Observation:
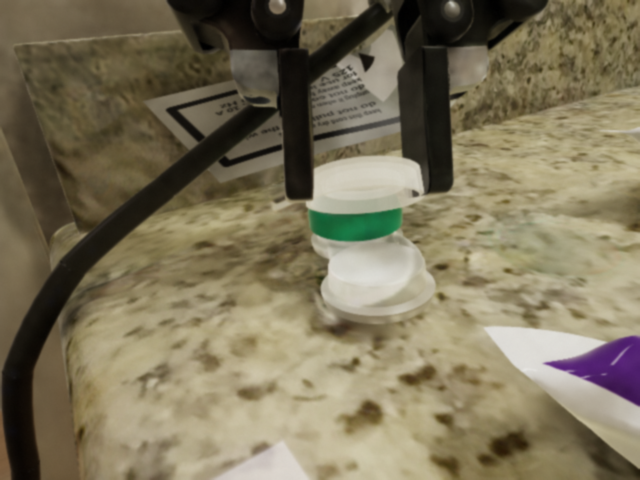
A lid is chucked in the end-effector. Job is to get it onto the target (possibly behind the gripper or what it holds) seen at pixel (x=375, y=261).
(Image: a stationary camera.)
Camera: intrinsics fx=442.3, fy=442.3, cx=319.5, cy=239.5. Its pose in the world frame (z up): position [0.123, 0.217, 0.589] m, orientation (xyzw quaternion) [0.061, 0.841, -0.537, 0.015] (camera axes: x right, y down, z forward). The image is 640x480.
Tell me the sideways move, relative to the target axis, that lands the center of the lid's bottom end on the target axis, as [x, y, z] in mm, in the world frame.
[-1.7, 3.7, 0.0]
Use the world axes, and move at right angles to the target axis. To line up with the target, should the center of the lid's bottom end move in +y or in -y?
+y
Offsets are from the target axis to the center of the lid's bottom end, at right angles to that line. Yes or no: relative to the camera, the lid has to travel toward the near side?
Yes
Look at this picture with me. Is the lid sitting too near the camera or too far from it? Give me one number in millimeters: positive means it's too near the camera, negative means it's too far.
-3.4 mm
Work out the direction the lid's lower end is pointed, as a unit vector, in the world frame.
[0.07, 0.56, -0.83]
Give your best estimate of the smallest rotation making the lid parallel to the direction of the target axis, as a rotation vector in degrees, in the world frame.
[-34, 4, 0]
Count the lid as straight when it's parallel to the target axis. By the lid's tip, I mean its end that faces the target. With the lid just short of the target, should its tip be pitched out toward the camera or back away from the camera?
Back away from the camera
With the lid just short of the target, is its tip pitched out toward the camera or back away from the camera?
Out toward the camera
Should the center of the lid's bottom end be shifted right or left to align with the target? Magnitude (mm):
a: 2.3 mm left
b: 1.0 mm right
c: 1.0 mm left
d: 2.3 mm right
d
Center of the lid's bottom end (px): (364, 202)
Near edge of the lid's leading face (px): (361, 186)
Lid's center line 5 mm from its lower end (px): (363, 184)
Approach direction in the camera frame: [0.09, 0.90, 0.42]
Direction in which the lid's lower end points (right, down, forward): [0.06, 0.99, -0.16]
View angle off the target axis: 62 deg
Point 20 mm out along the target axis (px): (372, 193)
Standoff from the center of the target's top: 16.5 mm
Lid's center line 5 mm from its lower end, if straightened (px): (363, 184)
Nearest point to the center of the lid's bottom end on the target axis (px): (373, 206)
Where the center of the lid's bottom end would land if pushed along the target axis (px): (367, 255)
